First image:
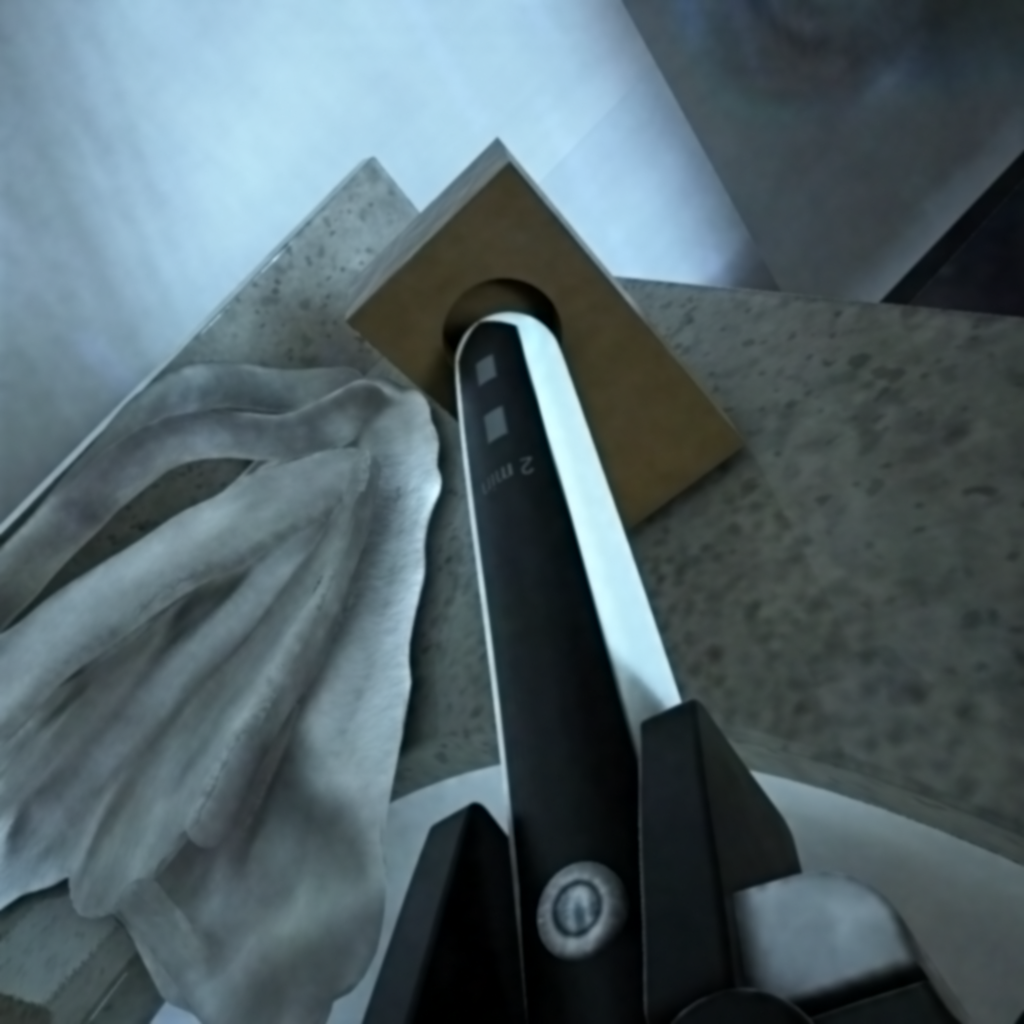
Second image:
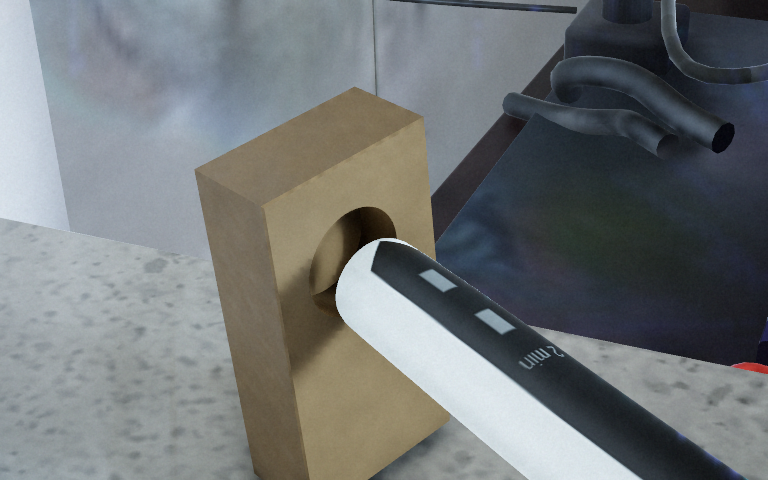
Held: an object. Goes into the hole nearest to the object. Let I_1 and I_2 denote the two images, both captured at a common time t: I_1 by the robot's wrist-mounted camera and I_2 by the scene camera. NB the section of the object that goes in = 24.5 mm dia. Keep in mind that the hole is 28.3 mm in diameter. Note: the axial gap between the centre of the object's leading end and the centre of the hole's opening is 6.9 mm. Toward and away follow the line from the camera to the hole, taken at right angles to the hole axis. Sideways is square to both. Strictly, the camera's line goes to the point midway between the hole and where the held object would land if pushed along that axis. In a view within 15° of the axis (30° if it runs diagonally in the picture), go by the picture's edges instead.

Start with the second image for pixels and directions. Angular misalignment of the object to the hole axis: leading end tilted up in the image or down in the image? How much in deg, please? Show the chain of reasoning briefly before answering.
Leading end at (371, 279)
50 mm back along its center line: (521, 388)
If it were straight, that would be at (531, 369)
The difference has a component of 21.0 px down in the image
At about 4.75 px/mm, that's 21.0 / 4.75 = 4.4 mm
Its back end leans asin(4.4 / 50) = 5° that way, so its leading end points up in the image
Answer: up, 5°
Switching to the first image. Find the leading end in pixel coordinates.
(506, 356)
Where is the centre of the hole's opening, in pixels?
(502, 337)
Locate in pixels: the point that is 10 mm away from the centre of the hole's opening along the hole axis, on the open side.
(507, 355)
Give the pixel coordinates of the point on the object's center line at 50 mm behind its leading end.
(537, 498)
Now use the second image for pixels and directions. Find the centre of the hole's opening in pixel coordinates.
(354, 262)
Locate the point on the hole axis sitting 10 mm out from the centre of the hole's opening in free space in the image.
(382, 278)
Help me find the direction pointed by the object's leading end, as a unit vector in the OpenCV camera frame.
[-0.64, -0.44, 0.63]
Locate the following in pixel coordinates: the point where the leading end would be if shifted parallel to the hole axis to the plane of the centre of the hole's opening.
(351, 268)
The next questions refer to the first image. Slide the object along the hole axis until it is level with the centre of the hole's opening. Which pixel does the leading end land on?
(503, 343)
